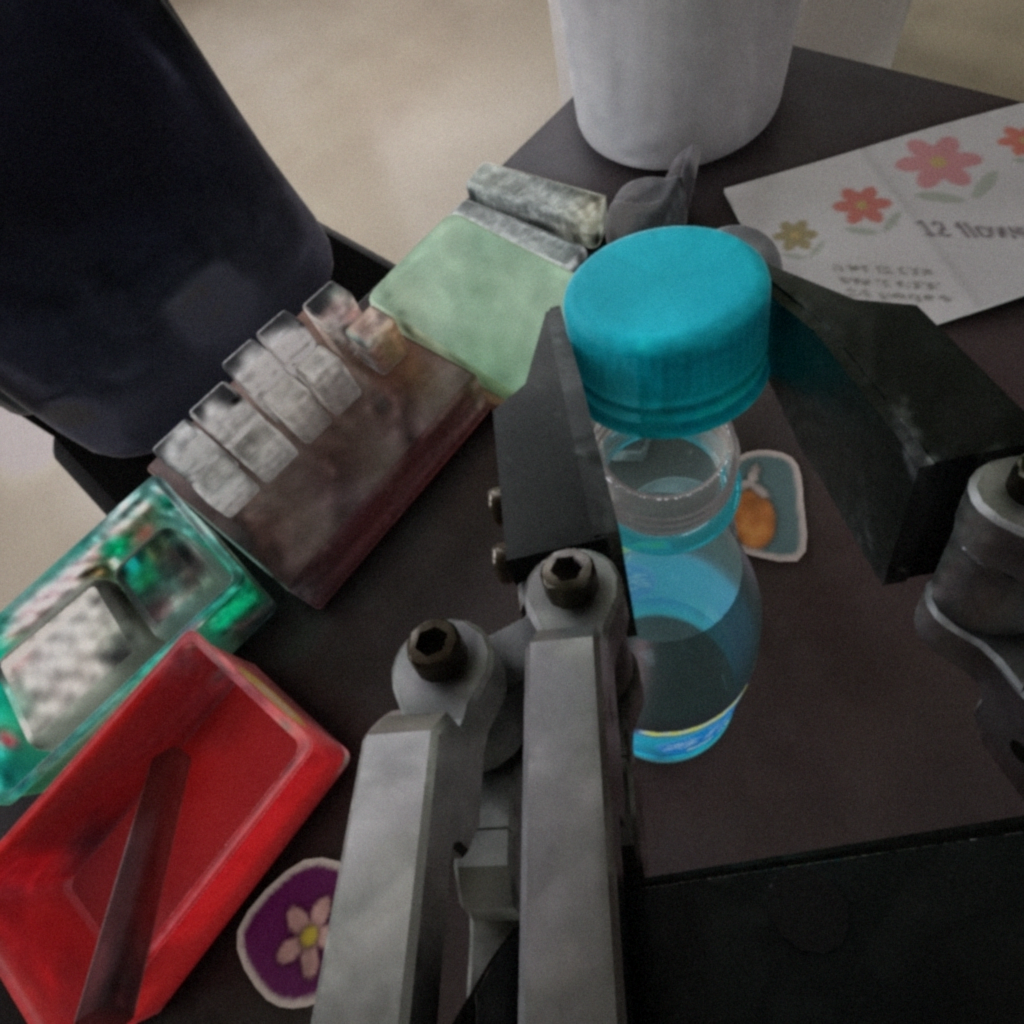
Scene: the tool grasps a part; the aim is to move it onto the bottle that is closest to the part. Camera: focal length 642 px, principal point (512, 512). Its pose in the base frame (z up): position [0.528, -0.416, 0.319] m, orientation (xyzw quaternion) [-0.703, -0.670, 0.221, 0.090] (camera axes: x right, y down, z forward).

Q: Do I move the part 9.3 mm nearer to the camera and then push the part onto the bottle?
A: Not yet. Swing the part's top 3° to the right and 11° nearer to the camera, pivoting on its bottom. Then make that move, and guide it straight on.
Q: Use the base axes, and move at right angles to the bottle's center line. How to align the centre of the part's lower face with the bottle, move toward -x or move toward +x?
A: +x
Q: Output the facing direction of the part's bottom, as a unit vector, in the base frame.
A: [0.19, 0.03, -0.98]
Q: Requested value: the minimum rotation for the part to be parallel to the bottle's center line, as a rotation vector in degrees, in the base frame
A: [-2, 11, 0]
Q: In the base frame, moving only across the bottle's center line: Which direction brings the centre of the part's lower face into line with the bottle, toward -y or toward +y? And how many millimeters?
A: 1.5 mm -y
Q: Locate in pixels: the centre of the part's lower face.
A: (666, 368)
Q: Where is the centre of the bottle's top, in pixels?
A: (662, 441)
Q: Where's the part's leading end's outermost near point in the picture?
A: (662, 441)
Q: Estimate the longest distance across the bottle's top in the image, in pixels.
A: 144
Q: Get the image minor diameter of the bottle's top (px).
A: 120
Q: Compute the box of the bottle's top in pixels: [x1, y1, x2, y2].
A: [591, 383, 736, 504]
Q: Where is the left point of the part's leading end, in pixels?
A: (570, 374)
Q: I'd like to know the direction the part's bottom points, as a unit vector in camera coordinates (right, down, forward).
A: [0.22, 0.59, 0.78]
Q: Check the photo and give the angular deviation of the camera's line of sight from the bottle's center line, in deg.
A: 31
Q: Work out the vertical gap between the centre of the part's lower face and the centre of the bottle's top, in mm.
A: 7.9
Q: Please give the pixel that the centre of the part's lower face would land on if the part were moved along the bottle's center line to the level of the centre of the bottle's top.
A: (665, 396)
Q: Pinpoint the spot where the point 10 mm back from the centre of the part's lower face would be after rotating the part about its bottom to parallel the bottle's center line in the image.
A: (667, 328)
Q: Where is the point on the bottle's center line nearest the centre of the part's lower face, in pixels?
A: (663, 415)
